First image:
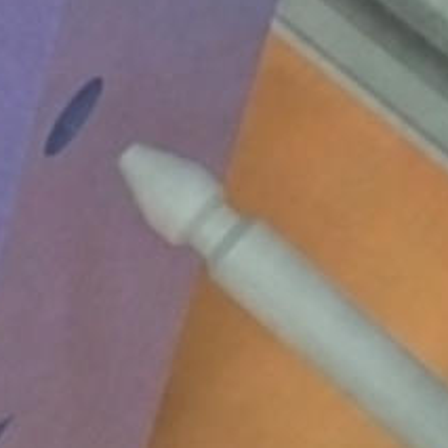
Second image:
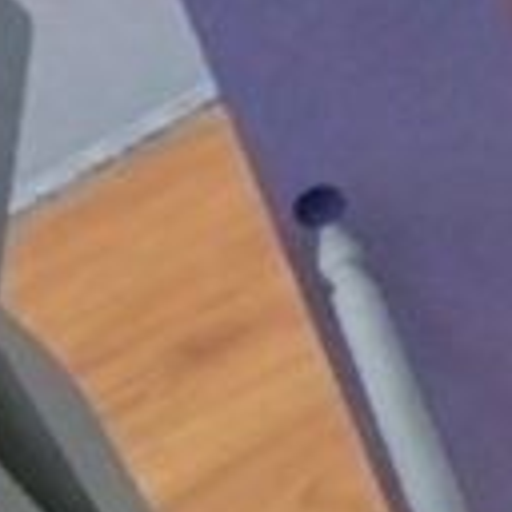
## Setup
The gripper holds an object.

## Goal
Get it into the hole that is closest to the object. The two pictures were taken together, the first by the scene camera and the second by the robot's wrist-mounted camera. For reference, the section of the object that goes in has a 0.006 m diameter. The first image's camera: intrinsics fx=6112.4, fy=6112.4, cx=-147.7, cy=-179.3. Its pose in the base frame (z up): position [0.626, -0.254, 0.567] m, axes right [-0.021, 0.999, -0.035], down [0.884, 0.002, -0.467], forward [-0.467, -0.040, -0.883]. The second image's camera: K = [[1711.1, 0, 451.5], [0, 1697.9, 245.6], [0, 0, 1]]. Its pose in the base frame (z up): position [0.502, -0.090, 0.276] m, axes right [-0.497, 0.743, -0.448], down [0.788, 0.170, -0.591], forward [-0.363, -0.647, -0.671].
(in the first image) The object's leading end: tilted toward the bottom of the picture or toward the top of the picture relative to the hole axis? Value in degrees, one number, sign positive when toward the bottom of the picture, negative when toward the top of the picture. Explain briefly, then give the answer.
Leading end at (124, 151)
20 mm back along its center line: (316, 320)
If it were straight, that would be at (329, 294)
The difference has a component of 28.2 px toward the bottom of the picture
At about 12.87 px/mm, that's 28.2 / 12.87 = 2.2 mm
Its back end leans asin(2.2 / 20) = 6° that way, so its leading end points toward the top of the picture
=> -6
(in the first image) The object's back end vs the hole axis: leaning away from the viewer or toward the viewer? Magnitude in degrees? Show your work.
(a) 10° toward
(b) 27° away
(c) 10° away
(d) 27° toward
If it were straight, the object would be seen about 75° from end-on
It's seen about 85° from end-on
Its back end leans 85 - 75 = 10° away from the viewer, so its leading end points toward the viewer
=> c
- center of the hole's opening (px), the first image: (73, 116)
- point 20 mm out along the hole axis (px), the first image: (277, 259)
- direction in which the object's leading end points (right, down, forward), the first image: [-0.74, -0.65, 0.16]
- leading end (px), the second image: (329, 228)
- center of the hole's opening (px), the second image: (319, 206)
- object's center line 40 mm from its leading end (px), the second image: (422, 468)
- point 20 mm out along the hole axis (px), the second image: (355, 299)
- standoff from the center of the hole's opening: 4.9 mm
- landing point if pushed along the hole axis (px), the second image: (321, 207)
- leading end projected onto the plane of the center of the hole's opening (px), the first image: (75, 116)
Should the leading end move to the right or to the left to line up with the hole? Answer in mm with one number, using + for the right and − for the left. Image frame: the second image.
-0.2
